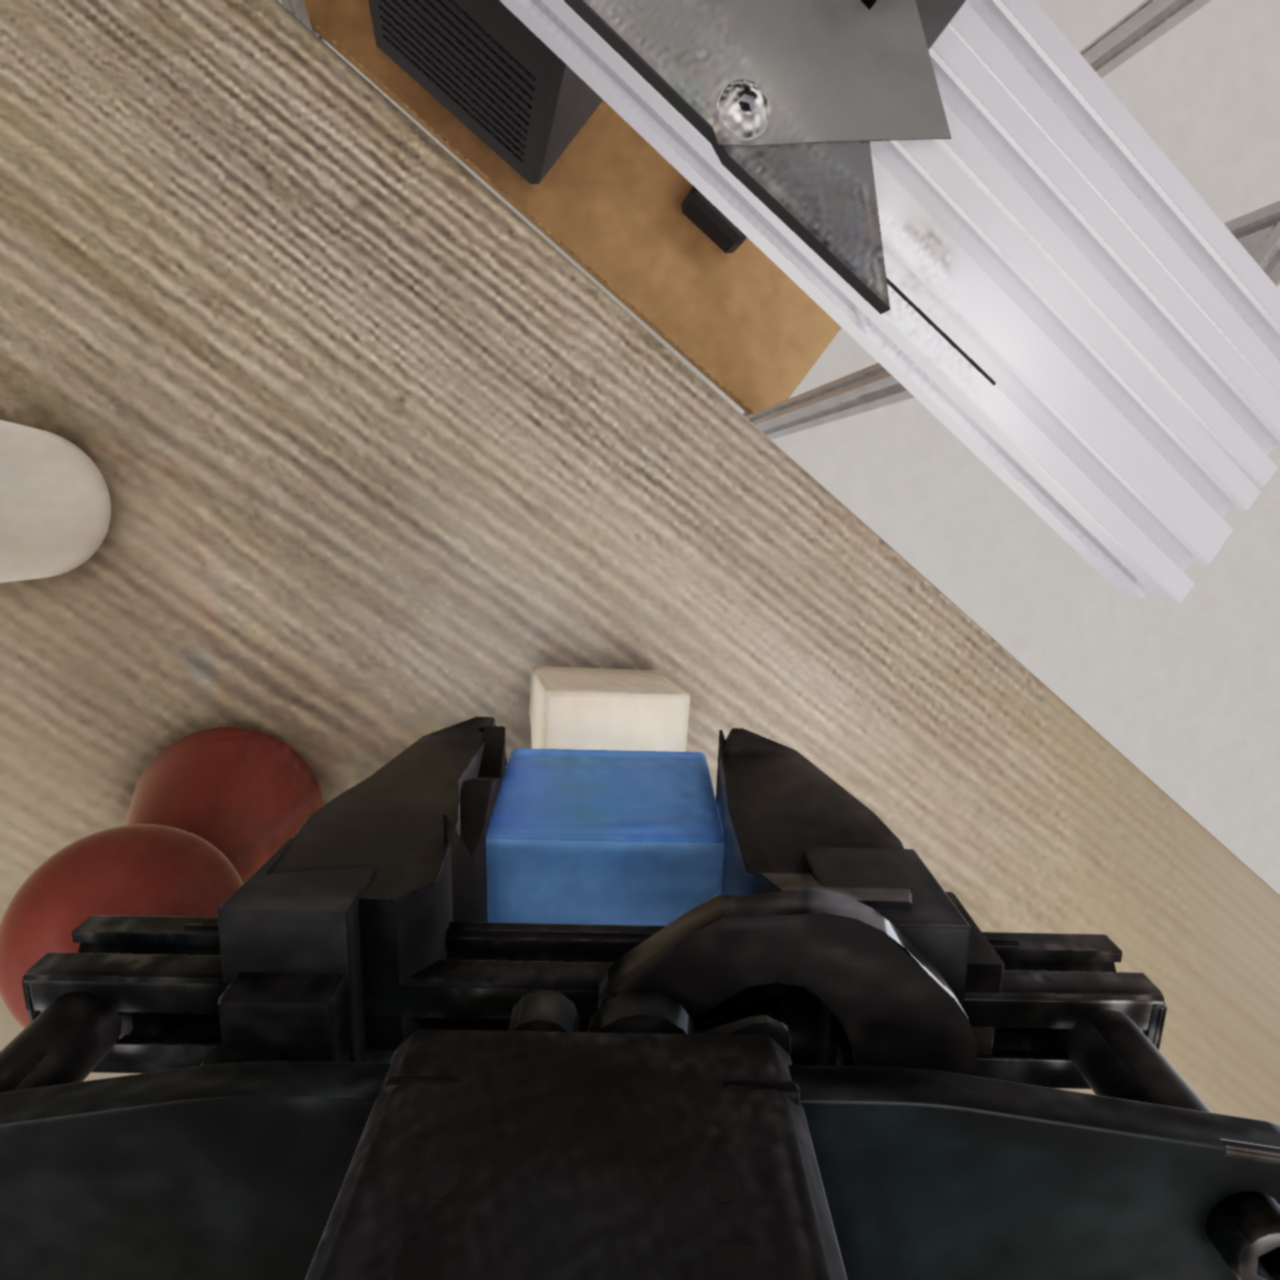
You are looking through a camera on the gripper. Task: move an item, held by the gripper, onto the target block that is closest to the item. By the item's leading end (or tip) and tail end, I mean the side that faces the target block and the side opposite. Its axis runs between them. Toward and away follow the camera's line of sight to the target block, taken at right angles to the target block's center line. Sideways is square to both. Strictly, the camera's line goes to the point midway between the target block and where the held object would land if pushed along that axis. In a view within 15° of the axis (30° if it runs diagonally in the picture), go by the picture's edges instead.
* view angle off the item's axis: 34 degrees

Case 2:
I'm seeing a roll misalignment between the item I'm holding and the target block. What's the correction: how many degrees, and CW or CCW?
3° CW

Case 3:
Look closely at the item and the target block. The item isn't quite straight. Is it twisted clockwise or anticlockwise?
anticlockwise

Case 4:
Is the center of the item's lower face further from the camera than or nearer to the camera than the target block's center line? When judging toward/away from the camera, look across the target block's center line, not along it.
nearer

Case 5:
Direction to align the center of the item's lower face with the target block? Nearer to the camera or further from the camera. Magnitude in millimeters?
3 mm further
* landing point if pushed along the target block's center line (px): (575, 838)
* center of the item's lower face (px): (605, 921)

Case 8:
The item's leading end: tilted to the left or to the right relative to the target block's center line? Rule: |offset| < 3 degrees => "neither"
right

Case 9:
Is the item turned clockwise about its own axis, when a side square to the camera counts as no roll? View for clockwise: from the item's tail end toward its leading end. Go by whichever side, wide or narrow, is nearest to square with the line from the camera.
no
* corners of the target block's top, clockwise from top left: (543, 688), (692, 693), (670, 976), (526, 983)
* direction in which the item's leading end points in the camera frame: [-0.01, -0.26, 0.97]

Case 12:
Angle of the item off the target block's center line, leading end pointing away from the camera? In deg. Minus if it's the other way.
-3

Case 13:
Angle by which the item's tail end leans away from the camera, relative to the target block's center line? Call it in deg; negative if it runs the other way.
3
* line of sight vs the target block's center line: 23 degrees
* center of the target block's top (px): (609, 838)
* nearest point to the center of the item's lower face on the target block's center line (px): (649, 919)
